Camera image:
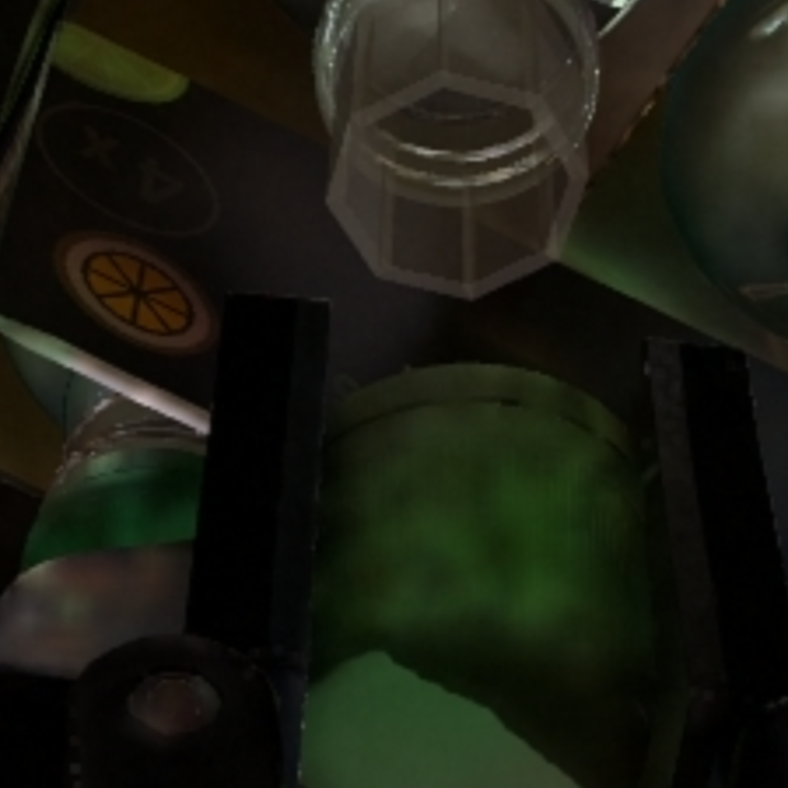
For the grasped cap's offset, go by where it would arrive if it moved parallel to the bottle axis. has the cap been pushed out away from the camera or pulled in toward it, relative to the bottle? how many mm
pushed out away from the camera, 9.0 mm
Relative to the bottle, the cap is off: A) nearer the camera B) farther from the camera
B
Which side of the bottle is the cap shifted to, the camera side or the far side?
The far side, 9.0 mm.
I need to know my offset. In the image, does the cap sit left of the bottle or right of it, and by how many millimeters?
Right of it, 0.9 mm
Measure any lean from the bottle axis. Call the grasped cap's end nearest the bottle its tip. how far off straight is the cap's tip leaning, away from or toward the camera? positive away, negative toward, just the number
-10°
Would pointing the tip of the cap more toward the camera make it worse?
Yes
